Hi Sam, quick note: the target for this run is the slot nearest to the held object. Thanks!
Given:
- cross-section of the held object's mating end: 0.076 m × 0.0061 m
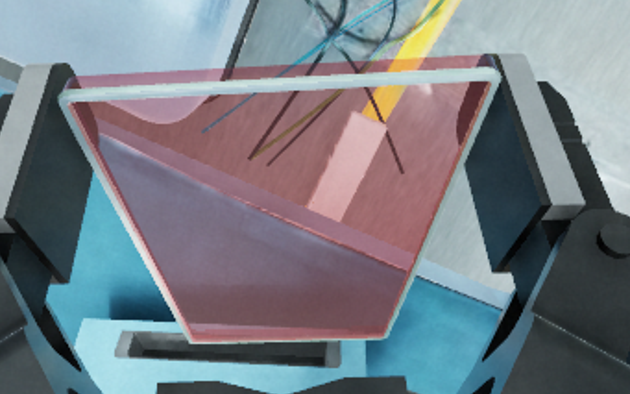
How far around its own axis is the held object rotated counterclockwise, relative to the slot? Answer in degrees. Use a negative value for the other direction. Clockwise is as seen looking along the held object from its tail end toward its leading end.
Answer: 4

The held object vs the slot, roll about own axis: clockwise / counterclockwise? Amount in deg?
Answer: Counterclockwise, 4°

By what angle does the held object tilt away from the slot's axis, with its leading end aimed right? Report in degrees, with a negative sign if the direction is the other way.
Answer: 1

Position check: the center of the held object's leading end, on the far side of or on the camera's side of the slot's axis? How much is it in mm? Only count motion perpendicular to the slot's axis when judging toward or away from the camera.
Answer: Camera's side, 4.4 mm

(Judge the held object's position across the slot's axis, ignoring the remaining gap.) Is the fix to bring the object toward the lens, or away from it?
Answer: Away from the lens, 4.4 mm.

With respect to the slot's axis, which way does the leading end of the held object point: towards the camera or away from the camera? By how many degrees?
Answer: Away, 3°

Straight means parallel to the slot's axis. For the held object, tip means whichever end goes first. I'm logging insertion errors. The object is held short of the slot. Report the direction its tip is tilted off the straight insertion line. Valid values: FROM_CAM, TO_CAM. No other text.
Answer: FROM_CAM

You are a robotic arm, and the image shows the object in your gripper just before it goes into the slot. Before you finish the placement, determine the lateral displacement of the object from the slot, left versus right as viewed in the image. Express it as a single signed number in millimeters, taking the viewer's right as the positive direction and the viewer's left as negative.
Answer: +24.4 mm

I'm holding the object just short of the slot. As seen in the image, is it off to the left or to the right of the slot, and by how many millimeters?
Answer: To the right, 24.4 mm
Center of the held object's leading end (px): (288, 335)
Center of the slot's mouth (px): (227, 348)
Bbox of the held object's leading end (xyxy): [191, 325, 386, 345]
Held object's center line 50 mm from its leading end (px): (285, 271)
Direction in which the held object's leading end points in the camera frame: [0.02, 0.55, 0.84]
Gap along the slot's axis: 13.9 mm
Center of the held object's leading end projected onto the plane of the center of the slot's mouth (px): (288, 350)
